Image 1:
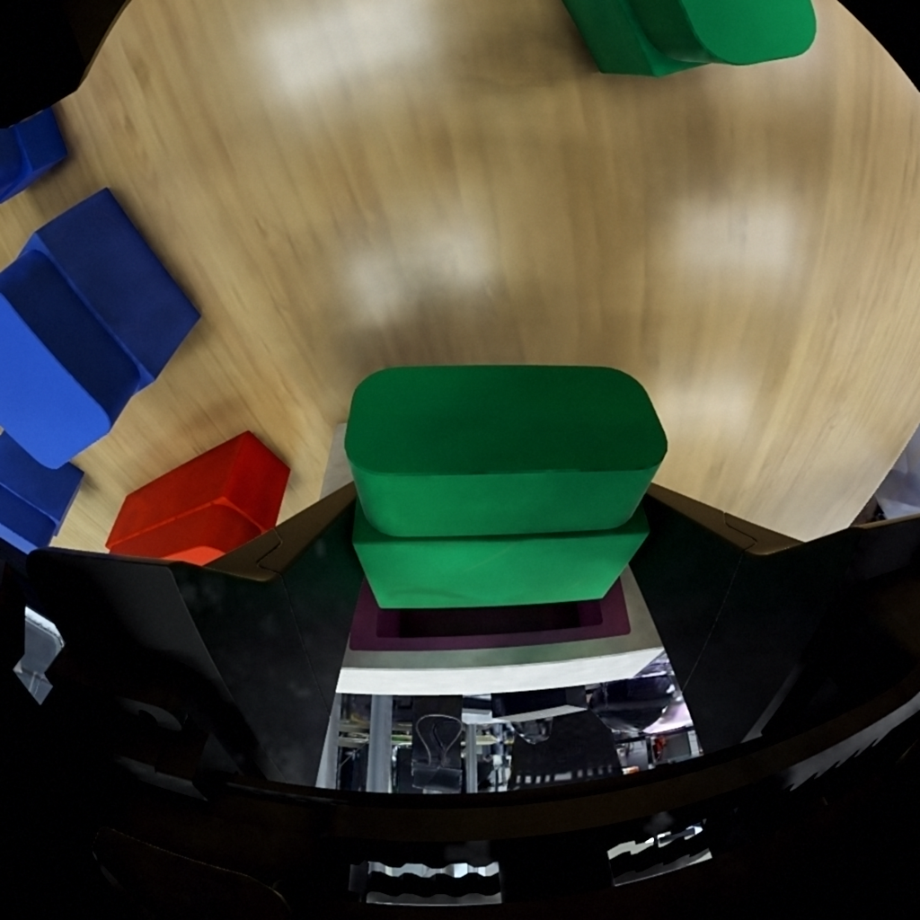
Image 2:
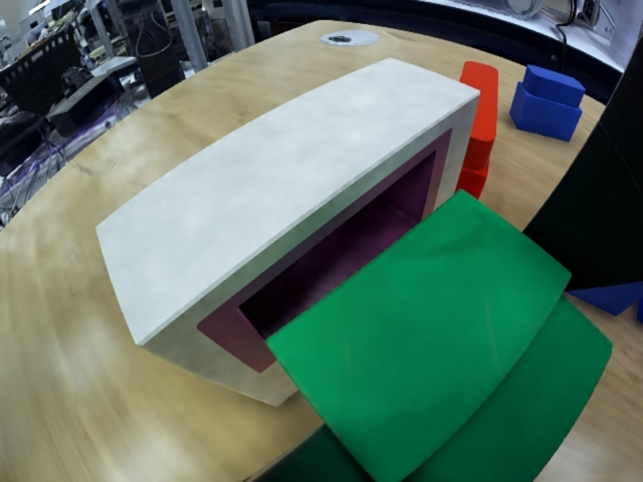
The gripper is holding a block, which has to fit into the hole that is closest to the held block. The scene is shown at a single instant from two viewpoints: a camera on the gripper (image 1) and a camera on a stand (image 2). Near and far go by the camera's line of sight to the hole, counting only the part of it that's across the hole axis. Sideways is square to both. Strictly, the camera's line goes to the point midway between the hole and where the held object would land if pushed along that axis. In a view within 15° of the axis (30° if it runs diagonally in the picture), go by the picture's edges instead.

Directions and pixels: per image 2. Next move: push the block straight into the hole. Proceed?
Not yet. Swing the block's back end 4° toward the top of the picture and 4° away from the viewer, pivoting on its leading end. Shift the block 2.7 mm toward the top of the picture and 2.7 mm toward the viewer. Then slide it straight in.

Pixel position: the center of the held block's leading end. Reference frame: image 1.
(490, 556)

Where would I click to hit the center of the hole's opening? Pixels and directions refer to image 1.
(486, 581)

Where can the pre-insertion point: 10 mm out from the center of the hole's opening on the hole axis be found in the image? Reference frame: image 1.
(486, 566)

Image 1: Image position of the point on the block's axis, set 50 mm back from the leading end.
(506, 441)

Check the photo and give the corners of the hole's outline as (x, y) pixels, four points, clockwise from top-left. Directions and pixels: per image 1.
(383, 537), (584, 525), (603, 624), (375, 637)

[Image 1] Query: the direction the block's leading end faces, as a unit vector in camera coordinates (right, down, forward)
[-0.01, 0.63, 0.78]

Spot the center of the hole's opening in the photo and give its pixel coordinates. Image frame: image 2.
(357, 254)

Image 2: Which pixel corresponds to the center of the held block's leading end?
(378, 285)

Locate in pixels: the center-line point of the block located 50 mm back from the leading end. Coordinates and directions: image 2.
(515, 418)

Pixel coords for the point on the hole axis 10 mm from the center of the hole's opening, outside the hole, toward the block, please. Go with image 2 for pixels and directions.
(384, 277)

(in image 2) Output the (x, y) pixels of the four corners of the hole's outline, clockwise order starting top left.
(235, 309), (437, 148), (420, 225), (276, 354)

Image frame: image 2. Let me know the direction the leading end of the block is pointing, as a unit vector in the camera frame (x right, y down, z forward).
[-0.60, -0.59, 0.54]

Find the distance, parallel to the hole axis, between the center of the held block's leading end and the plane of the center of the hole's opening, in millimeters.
9.4 mm

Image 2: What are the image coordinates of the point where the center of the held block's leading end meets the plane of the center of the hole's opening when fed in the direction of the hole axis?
(353, 264)

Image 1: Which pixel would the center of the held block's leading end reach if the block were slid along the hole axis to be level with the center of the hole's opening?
(490, 570)

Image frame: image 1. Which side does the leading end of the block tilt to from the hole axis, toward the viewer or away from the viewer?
away
